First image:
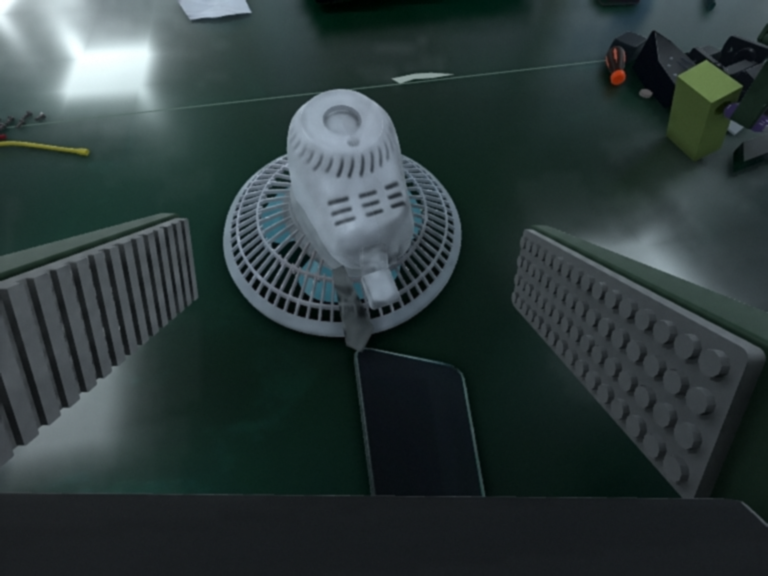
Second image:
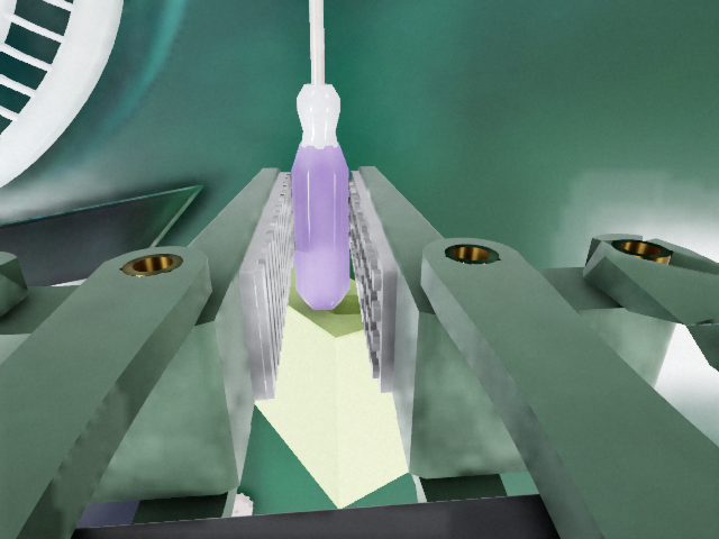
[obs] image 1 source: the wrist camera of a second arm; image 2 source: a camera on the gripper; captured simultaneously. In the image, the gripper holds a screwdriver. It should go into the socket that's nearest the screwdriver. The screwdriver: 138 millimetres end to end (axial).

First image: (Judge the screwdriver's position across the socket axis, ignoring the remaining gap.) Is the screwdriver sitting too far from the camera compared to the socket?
Yes
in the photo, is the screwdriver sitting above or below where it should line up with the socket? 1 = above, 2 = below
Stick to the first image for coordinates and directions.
1
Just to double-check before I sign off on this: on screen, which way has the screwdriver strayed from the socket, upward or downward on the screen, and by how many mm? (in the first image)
Upward, 3 mm
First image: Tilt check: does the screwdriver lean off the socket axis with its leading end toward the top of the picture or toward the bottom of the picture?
down
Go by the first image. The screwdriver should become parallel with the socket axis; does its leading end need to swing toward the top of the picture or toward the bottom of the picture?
up
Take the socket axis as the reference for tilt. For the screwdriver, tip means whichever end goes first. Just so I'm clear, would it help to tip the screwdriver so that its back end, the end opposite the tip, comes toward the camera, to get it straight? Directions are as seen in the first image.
No
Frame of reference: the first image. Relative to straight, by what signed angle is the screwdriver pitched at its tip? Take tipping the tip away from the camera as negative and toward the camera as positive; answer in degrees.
-4.3°
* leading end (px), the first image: (728, 108)
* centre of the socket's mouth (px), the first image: (722, 108)
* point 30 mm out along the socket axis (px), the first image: (743, 124)
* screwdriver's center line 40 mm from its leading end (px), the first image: (760, 124)
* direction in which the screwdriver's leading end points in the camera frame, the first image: [-0.26, -0.71, 0.66]
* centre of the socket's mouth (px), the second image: (348, 304)
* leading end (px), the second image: (323, 301)
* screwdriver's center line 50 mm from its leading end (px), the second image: (319, 134)
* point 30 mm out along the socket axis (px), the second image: (347, 207)
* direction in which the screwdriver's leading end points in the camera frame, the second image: [-0.02, 0.90, 0.44]
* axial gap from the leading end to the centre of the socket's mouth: 0.001 m
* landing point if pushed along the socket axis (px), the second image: (323, 304)
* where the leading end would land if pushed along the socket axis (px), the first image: (727, 107)
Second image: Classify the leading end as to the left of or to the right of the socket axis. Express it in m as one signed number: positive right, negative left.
-0.008
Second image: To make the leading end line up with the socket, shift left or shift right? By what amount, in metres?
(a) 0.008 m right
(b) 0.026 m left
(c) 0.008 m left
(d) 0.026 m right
a
